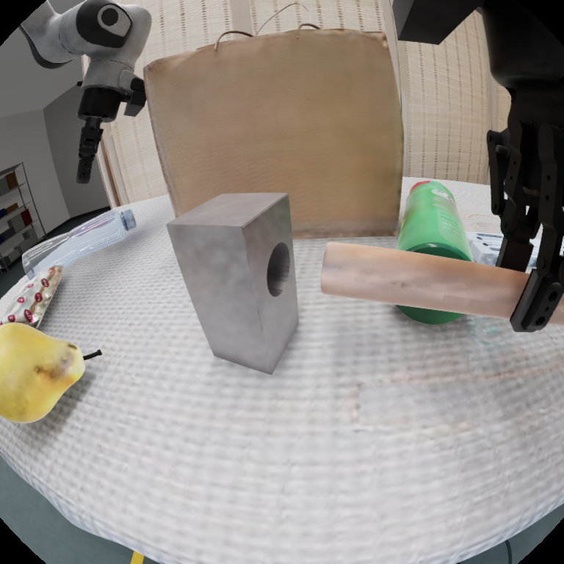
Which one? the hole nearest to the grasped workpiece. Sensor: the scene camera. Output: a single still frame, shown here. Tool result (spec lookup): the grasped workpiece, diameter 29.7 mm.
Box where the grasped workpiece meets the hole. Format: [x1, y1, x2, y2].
[244, 140, 564, 460]
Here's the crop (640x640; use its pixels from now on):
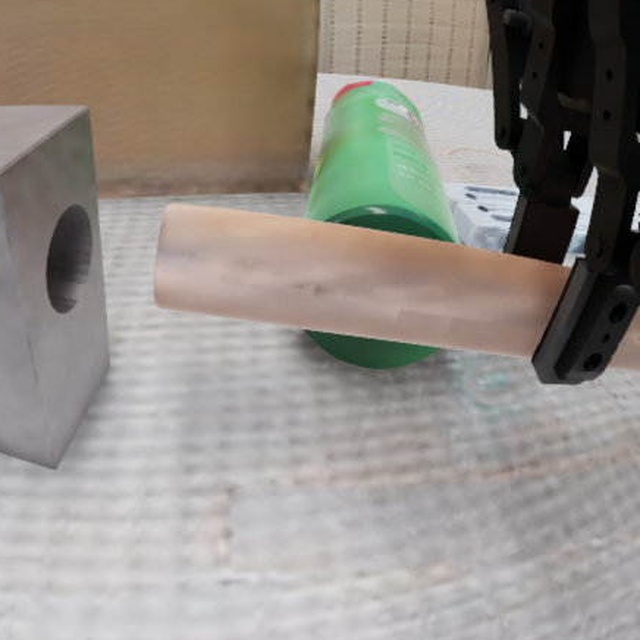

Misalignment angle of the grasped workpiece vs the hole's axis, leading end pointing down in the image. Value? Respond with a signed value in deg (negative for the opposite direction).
1

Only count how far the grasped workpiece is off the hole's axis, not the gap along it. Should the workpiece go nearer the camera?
Yes

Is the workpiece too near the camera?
No

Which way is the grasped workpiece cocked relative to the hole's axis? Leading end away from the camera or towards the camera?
towards

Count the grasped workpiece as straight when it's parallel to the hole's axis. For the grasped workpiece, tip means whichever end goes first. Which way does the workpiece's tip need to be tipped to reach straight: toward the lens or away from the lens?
Away from the lens, by 7°.

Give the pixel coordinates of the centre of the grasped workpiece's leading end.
(161, 254)

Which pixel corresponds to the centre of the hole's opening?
(71, 259)

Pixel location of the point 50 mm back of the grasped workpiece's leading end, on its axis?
(338, 278)

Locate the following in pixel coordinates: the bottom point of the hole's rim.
(63, 314)

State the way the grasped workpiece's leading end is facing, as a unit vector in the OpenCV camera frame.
[-0.96, -0.13, 0.26]

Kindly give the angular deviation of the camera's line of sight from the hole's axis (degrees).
67 deg

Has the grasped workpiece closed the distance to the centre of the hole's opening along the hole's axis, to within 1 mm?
no

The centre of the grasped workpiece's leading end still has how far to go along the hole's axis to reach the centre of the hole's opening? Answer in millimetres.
23.1 mm

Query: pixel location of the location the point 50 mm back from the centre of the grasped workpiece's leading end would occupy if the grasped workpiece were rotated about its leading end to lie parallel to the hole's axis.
(342, 281)

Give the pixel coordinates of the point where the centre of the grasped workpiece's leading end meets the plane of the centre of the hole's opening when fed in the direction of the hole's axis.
(83, 244)

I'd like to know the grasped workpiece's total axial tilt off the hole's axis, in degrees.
7 deg
